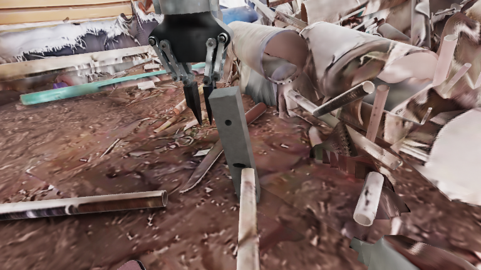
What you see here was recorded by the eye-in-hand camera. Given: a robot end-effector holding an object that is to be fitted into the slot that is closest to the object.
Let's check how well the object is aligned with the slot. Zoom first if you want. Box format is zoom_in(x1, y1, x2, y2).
zoom_in(180, 120, 280, 220)
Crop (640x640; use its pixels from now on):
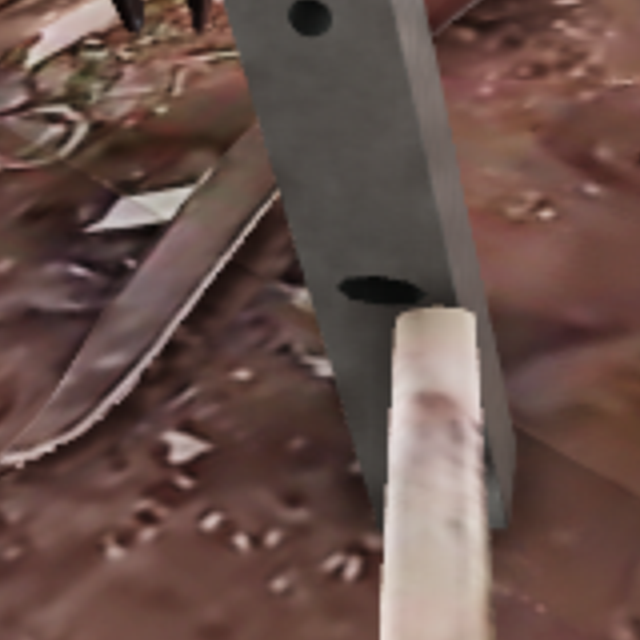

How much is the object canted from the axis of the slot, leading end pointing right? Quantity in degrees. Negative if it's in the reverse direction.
-4

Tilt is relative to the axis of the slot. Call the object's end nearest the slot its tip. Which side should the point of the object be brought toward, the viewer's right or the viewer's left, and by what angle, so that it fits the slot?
The viewer's right, 4°

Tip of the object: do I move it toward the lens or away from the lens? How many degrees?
Toward the lens, 17°

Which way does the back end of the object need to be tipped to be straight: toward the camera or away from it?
The back end needs to be tipped away from the camera.

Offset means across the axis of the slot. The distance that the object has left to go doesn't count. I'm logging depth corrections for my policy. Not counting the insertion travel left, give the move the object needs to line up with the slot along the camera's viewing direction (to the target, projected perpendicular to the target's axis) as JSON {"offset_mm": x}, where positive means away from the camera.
{"offset_mm": 4.2}

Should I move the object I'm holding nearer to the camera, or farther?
I should move it farther.
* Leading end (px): [435, 317]
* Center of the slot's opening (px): [381, 291]
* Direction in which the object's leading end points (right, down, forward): [0.03, -0.30, 0.95]
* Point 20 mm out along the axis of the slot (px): [364, 367]
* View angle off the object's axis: 26 deg
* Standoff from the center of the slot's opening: 8.7 mm
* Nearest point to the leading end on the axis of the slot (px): [374, 323]
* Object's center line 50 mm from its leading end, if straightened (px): [397, 546]
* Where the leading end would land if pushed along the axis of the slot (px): [440, 285]
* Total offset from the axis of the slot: 11.4 mm
